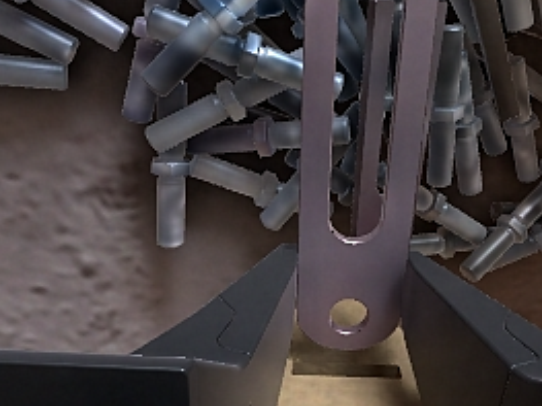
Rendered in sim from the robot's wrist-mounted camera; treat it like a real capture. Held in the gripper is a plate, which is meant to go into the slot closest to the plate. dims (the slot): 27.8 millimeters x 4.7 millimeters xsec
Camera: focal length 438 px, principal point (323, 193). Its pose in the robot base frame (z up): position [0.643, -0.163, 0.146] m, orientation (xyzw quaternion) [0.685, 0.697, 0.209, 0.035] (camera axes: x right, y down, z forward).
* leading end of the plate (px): (345, 347)
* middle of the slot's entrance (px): (346, 370)
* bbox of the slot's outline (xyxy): [291, 361, 402, 378]
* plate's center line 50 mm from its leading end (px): (359, 154)
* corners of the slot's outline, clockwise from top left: (292, 361), (399, 365), (402, 378), (291, 374)
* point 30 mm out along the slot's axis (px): (356, 265)
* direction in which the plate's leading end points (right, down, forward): [-0.05, 0.95, 0.30]
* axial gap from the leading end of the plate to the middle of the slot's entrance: 5.4 mm
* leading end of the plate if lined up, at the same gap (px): (348, 352)
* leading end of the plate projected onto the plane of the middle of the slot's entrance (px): (344, 364)
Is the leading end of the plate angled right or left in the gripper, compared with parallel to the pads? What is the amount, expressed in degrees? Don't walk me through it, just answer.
right, 1°
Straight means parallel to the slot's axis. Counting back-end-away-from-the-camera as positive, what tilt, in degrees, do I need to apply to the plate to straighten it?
-2 degrees
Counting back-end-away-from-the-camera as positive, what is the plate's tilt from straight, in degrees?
2 degrees
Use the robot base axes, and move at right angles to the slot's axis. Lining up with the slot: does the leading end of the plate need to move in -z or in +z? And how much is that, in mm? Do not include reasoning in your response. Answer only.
+z, 2.0 mm
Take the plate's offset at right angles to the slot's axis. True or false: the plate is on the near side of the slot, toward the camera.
False
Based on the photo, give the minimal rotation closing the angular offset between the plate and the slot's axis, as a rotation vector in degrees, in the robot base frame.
[0, 2, 0]
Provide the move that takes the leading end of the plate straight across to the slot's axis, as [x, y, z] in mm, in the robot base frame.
[0.0, 0.0, 2.0]
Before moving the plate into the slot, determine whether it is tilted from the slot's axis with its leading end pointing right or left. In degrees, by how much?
right, 1°
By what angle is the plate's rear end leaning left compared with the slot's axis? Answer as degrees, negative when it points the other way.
1
